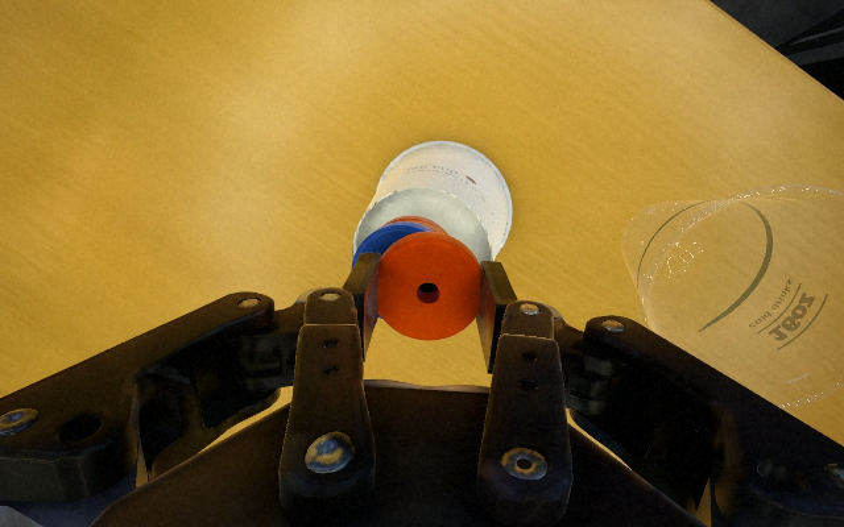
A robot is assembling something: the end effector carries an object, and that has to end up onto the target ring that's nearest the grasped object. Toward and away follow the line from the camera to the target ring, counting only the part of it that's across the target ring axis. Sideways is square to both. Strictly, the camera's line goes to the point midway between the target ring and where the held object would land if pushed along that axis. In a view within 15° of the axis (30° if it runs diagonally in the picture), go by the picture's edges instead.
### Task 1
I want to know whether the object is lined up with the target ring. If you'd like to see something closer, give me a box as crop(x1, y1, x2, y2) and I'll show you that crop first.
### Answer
crop(320, 140, 580, 400)
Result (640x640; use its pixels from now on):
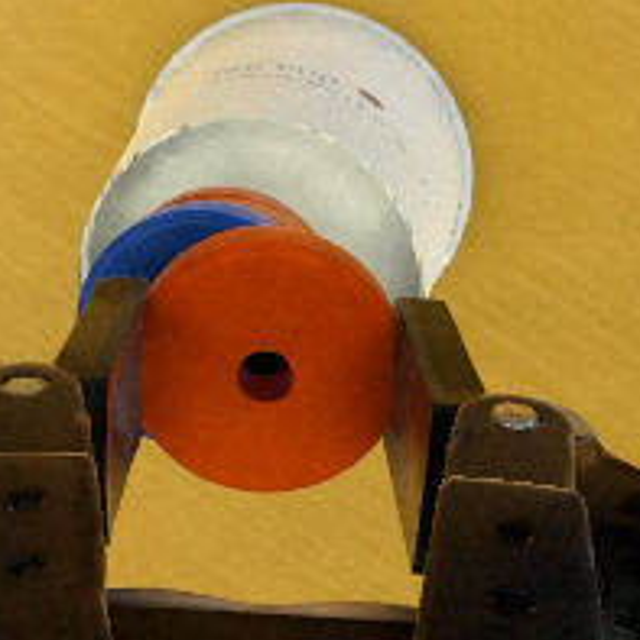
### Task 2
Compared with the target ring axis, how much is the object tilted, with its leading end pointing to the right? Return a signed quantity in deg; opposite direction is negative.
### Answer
-7
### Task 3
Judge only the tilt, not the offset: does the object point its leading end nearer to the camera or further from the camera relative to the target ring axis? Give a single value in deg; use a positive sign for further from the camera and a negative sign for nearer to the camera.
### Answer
-2
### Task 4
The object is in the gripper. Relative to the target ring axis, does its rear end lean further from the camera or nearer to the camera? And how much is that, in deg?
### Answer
Further, 2°
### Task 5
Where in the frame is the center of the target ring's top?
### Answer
(198, 338)
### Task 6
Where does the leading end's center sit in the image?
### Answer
(266, 348)
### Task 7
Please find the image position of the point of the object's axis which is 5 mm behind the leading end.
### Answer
(265, 362)
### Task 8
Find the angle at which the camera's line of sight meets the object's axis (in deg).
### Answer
24°
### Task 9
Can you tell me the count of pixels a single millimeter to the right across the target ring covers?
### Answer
6.9
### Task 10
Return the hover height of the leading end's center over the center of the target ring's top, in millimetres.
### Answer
2.2 mm
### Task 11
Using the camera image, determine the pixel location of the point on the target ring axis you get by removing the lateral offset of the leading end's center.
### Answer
(196, 343)
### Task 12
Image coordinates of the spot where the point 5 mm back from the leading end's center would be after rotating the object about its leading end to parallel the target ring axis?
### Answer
(262, 359)
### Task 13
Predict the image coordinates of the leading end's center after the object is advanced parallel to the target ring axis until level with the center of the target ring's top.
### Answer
(268, 343)
